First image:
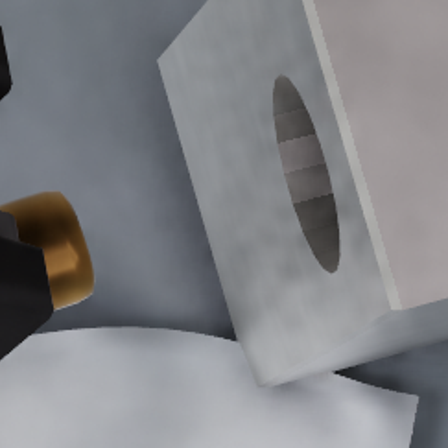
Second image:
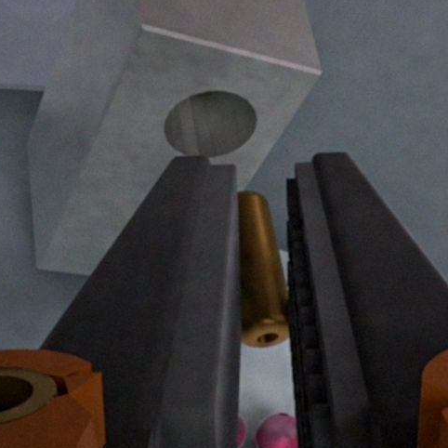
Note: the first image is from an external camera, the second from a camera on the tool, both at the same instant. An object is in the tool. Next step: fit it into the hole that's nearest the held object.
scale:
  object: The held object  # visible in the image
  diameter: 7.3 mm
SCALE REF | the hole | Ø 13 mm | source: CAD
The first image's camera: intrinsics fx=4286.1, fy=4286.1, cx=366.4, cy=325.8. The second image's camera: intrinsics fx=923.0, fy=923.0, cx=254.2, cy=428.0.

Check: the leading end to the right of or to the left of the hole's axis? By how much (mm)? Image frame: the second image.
2 mm right
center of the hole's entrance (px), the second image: [210, 125]
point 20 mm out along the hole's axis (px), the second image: [232, 244]
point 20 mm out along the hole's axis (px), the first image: [4, 254]
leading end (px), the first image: [80, 240]
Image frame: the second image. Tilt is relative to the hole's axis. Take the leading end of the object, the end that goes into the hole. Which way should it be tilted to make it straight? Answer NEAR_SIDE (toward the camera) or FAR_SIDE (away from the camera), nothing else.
FAR_SIDE
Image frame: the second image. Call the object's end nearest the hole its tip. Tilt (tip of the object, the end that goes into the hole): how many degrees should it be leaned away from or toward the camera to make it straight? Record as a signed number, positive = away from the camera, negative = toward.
4°
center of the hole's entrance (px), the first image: [306, 174]
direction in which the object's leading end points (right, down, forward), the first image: [0.94, -0.31, 0.16]
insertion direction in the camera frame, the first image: [0.94, -0.26, 0.21]
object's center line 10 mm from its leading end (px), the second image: [254, 270]
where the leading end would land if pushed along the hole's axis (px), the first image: [317, 177]
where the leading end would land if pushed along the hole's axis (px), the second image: [223, 112]
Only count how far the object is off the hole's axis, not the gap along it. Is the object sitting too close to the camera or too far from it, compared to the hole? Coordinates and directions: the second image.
Too close
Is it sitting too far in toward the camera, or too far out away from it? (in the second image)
Too far in toward the camera
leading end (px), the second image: [240, 203]
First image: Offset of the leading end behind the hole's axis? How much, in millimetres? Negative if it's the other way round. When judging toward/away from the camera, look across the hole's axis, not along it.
-3
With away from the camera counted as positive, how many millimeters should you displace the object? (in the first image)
3 mm
